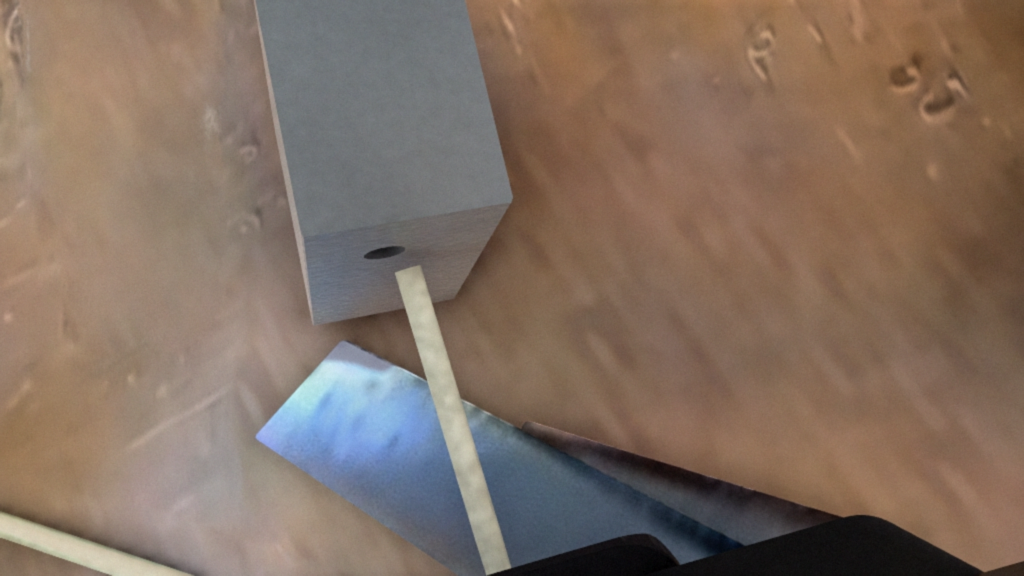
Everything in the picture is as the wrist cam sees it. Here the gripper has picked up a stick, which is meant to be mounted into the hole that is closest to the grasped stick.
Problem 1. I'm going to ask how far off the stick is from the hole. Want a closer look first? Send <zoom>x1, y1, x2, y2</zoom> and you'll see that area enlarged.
<zoom>280, 170, 520, 410</zoom>
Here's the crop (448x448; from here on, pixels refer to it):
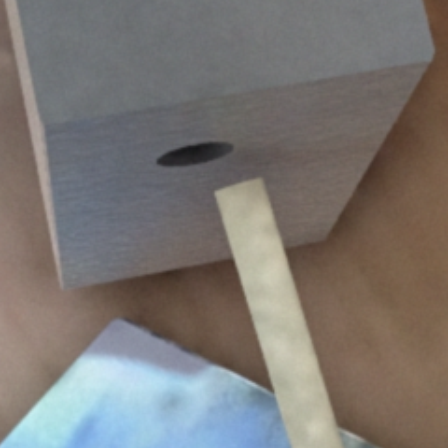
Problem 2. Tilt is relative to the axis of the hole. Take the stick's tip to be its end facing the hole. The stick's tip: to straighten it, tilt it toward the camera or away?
Away, by 10°.
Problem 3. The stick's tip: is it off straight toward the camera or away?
Toward, by 10°.
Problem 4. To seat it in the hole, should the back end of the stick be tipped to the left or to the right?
left
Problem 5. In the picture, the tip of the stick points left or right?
left
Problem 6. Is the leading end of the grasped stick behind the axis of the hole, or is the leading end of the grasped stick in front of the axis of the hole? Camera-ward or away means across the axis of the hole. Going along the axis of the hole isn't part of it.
Behind
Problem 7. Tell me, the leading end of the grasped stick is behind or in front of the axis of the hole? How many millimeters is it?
Behind, 5 mm
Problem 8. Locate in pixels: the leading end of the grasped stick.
(238,184)
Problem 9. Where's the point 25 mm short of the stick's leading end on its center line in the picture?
(314,435)
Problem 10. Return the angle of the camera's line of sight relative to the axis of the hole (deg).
75°
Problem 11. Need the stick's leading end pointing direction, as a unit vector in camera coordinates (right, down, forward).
[-0.29, -0.96, 0.00]
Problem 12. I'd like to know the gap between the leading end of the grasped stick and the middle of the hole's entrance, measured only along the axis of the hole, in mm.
2 mm
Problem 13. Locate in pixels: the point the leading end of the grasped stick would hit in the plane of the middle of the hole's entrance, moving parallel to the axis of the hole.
(233,160)
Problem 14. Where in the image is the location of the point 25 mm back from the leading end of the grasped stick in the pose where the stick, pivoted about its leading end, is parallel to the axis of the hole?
(293,441)
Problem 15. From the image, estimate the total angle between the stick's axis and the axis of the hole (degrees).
11°
